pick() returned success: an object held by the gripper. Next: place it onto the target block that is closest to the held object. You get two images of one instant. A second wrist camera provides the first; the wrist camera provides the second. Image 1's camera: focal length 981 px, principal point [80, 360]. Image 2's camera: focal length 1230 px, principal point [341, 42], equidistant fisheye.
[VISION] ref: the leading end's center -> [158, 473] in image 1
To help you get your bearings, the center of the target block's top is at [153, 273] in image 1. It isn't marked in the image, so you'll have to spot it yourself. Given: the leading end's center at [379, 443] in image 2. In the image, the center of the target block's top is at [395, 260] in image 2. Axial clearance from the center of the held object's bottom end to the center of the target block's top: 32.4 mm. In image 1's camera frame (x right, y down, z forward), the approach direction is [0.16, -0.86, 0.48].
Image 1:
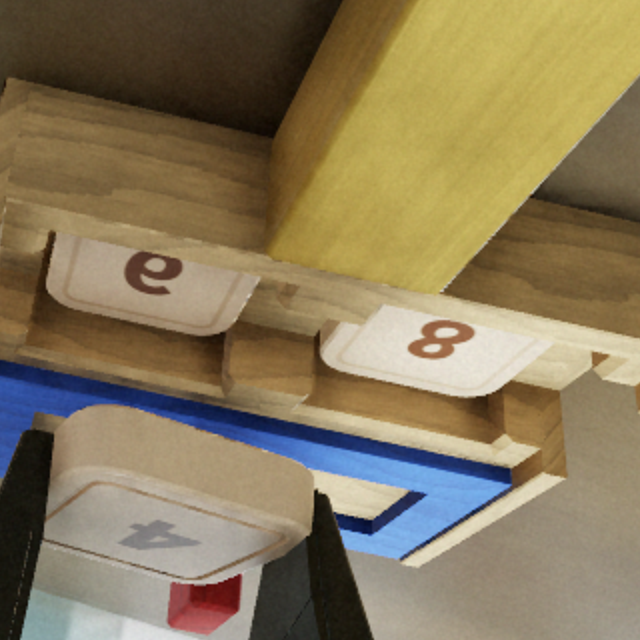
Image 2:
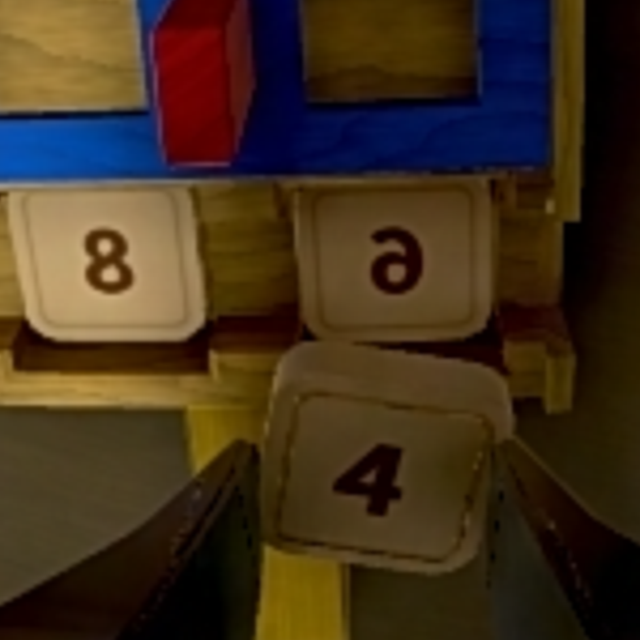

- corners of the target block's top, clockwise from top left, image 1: [66, 187], [287, 236], [224, 343], [40, 304]
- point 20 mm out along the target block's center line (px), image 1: [134, 402]
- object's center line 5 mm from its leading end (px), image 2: [379, 468]
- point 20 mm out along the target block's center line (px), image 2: [397, 333]
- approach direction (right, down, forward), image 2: [0.02, -0.31, 0.95]
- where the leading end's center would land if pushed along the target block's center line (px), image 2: [378, 311]
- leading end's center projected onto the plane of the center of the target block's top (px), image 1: [187, 243]

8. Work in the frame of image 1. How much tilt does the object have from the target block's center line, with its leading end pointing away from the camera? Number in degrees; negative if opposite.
-1

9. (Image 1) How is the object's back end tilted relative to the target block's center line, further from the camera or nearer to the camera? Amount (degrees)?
further, 1°

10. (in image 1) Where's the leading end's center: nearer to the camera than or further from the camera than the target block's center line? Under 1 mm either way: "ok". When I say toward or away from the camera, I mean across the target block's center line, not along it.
nearer

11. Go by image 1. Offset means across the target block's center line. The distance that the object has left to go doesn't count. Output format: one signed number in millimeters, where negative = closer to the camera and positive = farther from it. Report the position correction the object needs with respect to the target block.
8

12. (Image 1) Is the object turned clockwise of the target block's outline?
Yes.

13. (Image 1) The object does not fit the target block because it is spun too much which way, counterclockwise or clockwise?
clockwise

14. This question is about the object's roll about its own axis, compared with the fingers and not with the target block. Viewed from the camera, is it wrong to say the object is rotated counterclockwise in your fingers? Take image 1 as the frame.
Yes

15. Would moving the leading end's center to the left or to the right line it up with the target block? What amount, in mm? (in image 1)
left, 4 mm

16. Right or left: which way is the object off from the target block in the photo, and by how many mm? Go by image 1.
Right, 4 mm

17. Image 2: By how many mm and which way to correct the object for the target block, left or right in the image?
3 mm right
